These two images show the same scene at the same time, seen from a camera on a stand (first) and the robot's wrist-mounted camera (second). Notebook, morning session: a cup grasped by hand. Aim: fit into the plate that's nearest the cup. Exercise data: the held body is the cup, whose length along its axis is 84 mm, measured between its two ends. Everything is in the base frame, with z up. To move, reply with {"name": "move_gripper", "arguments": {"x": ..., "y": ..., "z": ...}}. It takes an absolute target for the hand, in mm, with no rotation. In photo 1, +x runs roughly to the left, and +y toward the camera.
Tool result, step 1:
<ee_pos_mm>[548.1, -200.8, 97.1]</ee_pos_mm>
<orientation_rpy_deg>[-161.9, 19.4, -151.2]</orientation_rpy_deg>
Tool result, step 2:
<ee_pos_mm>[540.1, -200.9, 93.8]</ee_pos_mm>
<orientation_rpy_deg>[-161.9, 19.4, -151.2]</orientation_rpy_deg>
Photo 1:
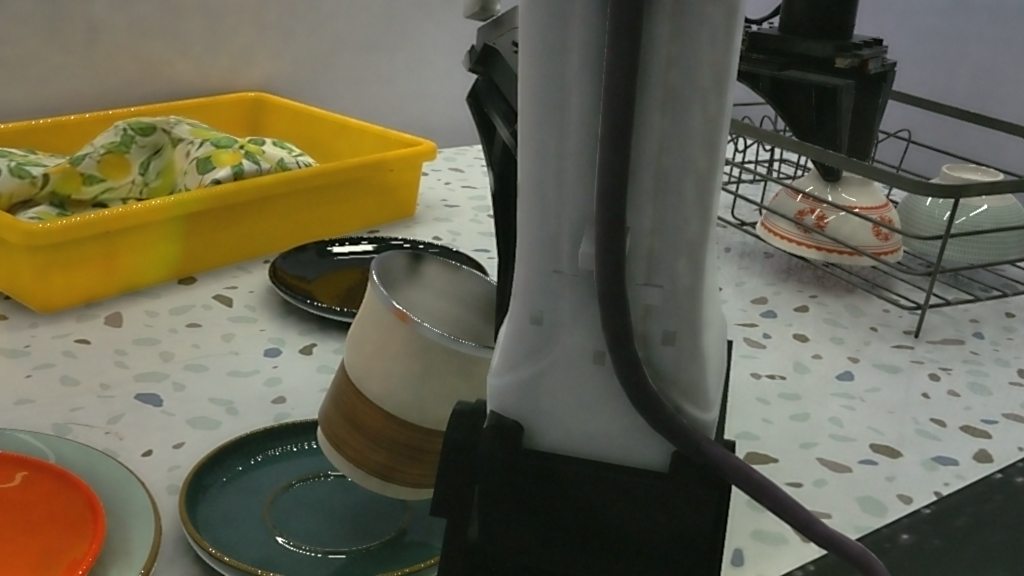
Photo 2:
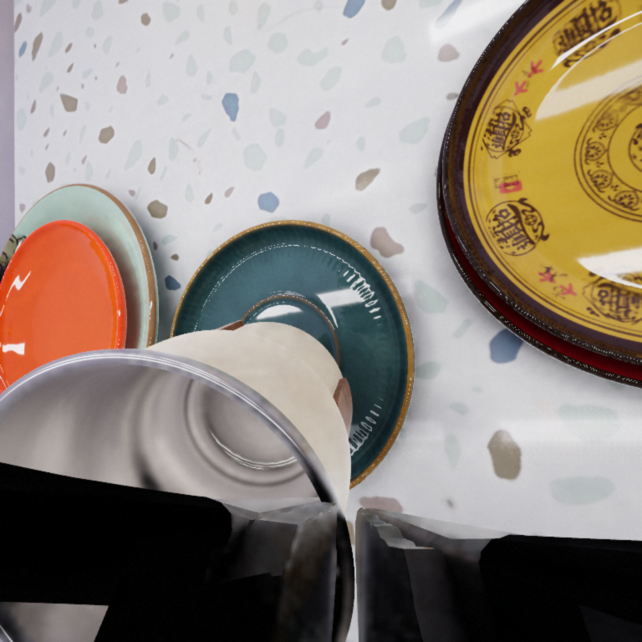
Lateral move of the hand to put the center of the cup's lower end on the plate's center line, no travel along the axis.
{"name": "move_gripper", "arguments": {"x": 560.6, "y": -205.8, "z": 93.8}}

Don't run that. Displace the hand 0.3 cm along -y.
{"name": "move_gripper", "arguments": {"x": 540.1, "y": -203.9, "z": 93.8}}
